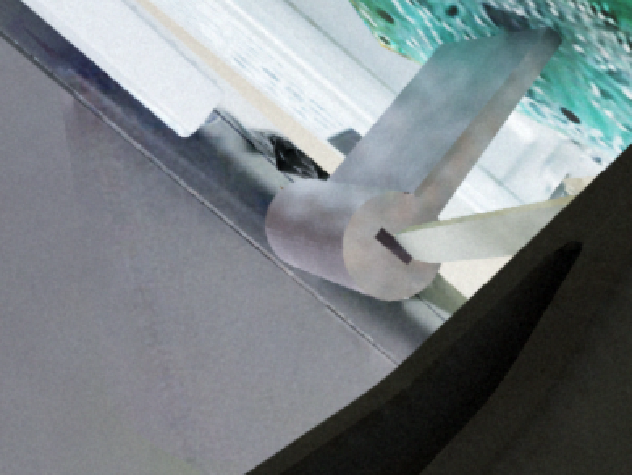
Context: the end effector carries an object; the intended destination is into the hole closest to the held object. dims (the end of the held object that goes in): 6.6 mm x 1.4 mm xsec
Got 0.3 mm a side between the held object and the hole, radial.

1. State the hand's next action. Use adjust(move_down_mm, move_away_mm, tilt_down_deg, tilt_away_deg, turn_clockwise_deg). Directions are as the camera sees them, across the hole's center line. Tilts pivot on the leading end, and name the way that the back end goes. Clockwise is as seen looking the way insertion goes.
adjust(0.2, -0.4, 7, 4, -7)
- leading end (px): [404, 247]
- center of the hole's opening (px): [394, 246]
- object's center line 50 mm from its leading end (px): [535, 228]
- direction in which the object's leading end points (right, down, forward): [-0.40, 0.05, 0.91]
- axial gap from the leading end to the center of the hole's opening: 0.32 cm
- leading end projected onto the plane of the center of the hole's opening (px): [397, 245]
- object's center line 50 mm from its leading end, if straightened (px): [546, 284]
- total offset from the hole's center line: 0.05 cm
